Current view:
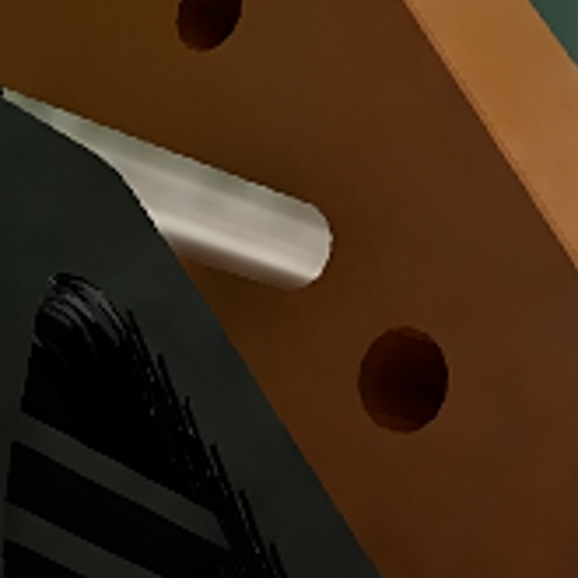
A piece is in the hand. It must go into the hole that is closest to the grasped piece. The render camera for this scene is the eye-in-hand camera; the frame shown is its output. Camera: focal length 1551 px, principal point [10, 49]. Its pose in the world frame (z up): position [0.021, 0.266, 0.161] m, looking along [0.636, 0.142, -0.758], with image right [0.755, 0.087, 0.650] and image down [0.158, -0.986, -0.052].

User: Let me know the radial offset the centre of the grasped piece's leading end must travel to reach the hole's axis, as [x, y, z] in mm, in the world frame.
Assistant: [-0.9, -6.8, -1.5]

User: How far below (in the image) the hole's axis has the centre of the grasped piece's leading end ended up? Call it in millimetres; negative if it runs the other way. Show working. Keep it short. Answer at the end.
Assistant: Leading end at [297, 247], hole at [402, 379]
Gap along the axis ≈ 16.0 mm
Pushed straight in, it lands at [430, 291]
Its miss has a component of 93.1 px toward the top of the picture
Scale that way ≈ 13.35 px/mm
Offset = 93.1 / 13.35 = 7.0 mm
Final answer: -7.0

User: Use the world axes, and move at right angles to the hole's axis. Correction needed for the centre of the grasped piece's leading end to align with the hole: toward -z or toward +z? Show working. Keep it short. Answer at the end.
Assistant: Move toward the bottom of the picture ≈ 7.0 mm, along [-0.13, -0.98, -0.16]
Move further from the camera ≈ 0.4 mm, along [0.02, 0.16, -0.99]
z: 7.0 × -0.16 + 0.4 × -0.99 = -1.5 mm
Final answer: -z

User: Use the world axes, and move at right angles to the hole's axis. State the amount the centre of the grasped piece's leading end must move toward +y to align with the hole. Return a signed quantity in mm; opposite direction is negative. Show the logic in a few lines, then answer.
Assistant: Move toward the bottom of the picture ≈ 7.0 mm, along [-0.13, -0.98, -0.16]
Move further from the camera ≈ 0.4 mm, along [0.02, 0.16, -0.99]
y: 7.0 × -0.98 + 0.4 × 0.16 = -6.8 mm
Final answer: -6.8

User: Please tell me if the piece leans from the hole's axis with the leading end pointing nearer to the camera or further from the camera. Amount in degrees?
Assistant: Further, 4°

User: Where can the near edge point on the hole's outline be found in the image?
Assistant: [446, 394]

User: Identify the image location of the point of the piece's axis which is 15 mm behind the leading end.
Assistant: [163, 200]

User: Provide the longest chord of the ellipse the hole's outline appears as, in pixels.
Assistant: 107 px

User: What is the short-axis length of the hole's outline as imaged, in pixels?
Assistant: 89 px

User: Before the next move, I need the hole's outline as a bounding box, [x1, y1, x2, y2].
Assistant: [358, 327, 448, 433]

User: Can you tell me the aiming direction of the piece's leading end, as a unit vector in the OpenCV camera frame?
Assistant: [0.69, 0.28, 0.67]

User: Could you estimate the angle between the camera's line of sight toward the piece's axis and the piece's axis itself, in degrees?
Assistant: 36°

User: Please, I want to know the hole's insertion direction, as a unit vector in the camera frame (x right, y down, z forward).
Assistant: [0.74, 0.29, 0.61]
